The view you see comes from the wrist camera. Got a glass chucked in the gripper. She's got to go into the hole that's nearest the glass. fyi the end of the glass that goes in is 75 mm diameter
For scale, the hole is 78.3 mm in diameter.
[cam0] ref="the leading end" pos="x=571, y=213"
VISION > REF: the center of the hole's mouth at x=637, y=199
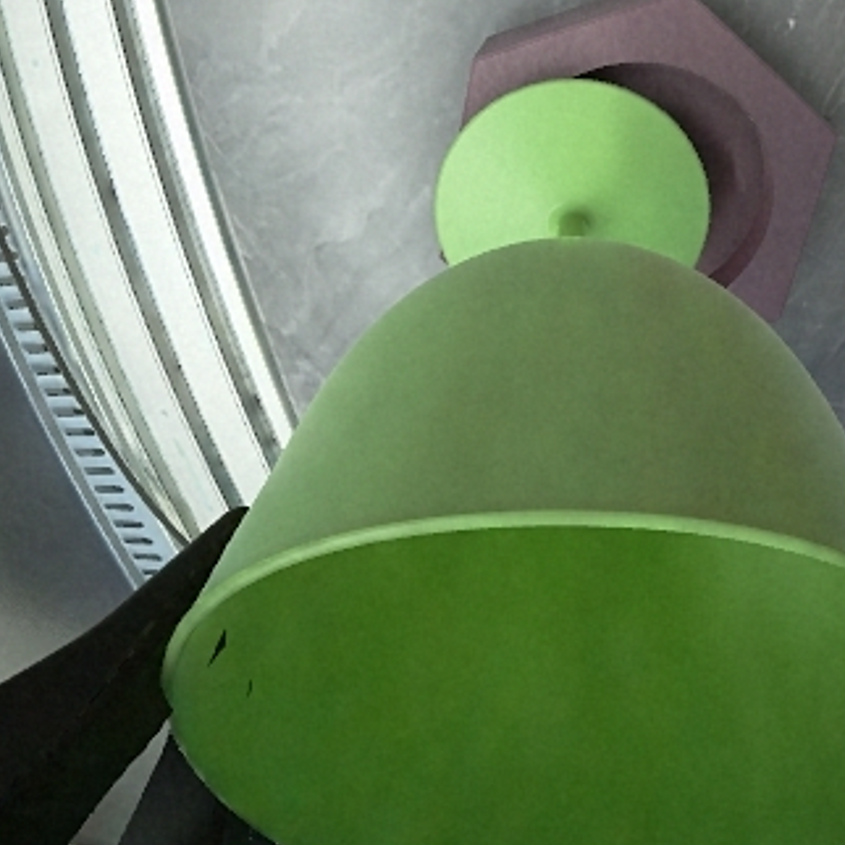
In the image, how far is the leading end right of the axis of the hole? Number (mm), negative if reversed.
-18.2
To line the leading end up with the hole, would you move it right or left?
Right
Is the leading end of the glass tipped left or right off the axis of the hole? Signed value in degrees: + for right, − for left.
-1
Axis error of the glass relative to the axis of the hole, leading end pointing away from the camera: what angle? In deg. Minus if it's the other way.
1
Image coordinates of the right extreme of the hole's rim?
x=774, y=189
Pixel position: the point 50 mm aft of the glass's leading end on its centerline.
x=571, y=297
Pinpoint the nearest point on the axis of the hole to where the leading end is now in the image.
x=638, y=209
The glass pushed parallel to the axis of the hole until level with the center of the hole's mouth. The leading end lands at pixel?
x=572, y=203
